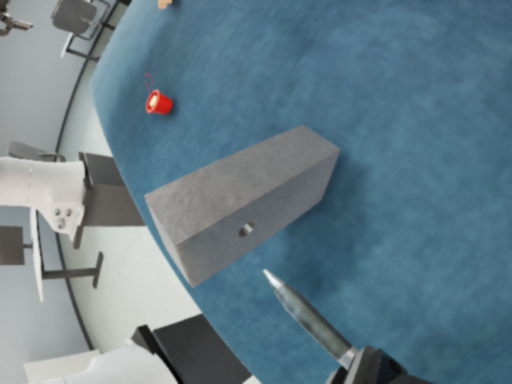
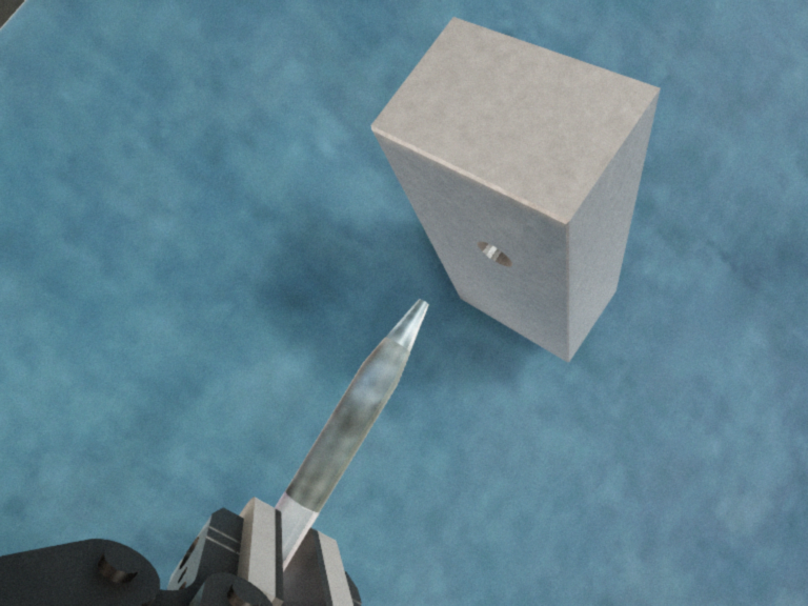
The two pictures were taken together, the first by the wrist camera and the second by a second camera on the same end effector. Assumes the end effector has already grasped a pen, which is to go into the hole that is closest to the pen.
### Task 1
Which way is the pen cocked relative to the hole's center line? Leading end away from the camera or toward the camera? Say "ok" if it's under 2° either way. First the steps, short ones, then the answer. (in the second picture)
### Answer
Leading end at (423, 302)
50 mm back along its center line: (312, 484)
If it were straight, that would be at (302, 473)
The difference has a component of 3.4 px toward the camera
At about 1.01 px/mm, that's 3.4 / 1.01 = 3.4 mm
Its tail end leans asin(3.4 / 50) = 4° that way, so its leading end points away from the camera
So: Away
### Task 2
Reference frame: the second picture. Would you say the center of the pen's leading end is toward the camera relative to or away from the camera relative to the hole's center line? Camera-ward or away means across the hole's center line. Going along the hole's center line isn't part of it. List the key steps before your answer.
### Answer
The second picture: leading end at (423, 302), hole at (494, 254)
The first picture: leading end at (264, 270), hole at (246, 229)
Let g be the gap along the axis, d the offset away from the second picture's camera, and s the offset to the right in the second picture
s ≈ -7.6 mm
In the second picture it looks 19.3 mm out along the axis: 0.96 g + 0.28 d + 0.01 s = 19.3
In the first picture it looks -7.5 mm across the axis (right is positive): 0.7 d + 0.71 s = -7.5
Solving: g = 21.1 mm, d = -3.0 mm
So: Toward
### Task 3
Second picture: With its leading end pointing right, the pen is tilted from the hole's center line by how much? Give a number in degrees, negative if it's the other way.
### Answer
-4
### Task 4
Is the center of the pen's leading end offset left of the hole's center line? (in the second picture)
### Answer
Yes
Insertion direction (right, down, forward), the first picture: [-0.64, -0.59, 0.49]
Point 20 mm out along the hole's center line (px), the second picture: (450, 317)
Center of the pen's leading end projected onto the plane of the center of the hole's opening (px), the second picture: (471, 234)
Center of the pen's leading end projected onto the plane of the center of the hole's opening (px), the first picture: (237, 241)
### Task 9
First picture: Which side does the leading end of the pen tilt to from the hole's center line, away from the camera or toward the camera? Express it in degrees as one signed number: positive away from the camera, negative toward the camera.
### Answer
6
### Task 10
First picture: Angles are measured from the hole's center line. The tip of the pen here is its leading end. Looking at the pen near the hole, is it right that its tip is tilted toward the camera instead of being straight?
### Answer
No
